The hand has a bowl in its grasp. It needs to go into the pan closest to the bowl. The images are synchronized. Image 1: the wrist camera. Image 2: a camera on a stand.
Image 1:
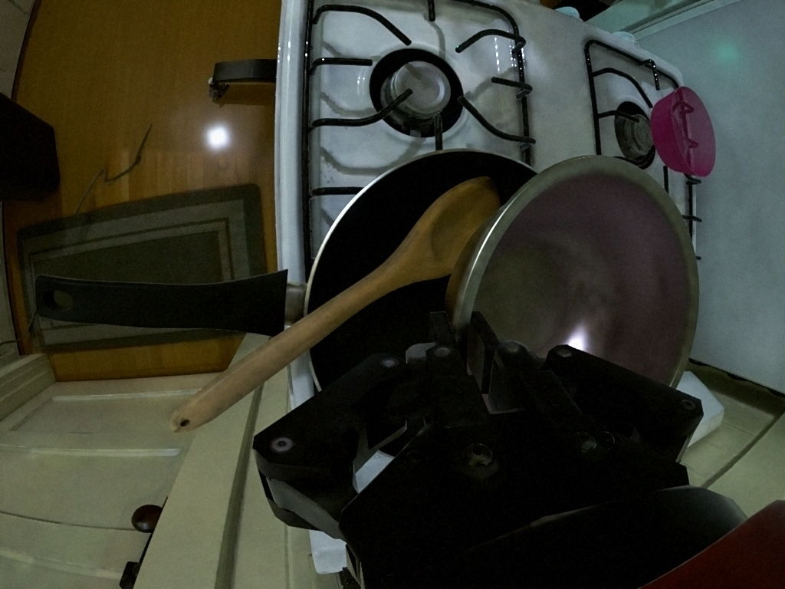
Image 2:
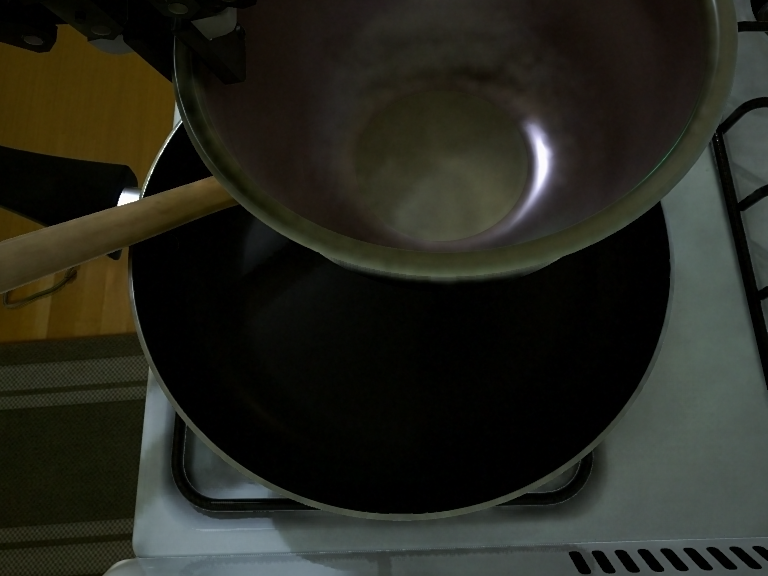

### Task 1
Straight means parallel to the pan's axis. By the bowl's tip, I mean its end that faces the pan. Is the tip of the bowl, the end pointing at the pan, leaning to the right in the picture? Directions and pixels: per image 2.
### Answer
Yes

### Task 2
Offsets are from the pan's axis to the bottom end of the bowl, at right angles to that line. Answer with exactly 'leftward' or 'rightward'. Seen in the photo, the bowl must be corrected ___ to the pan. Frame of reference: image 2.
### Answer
leftward

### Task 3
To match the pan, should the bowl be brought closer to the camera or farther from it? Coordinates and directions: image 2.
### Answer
Closer

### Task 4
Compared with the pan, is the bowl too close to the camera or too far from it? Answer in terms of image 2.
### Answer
Too far
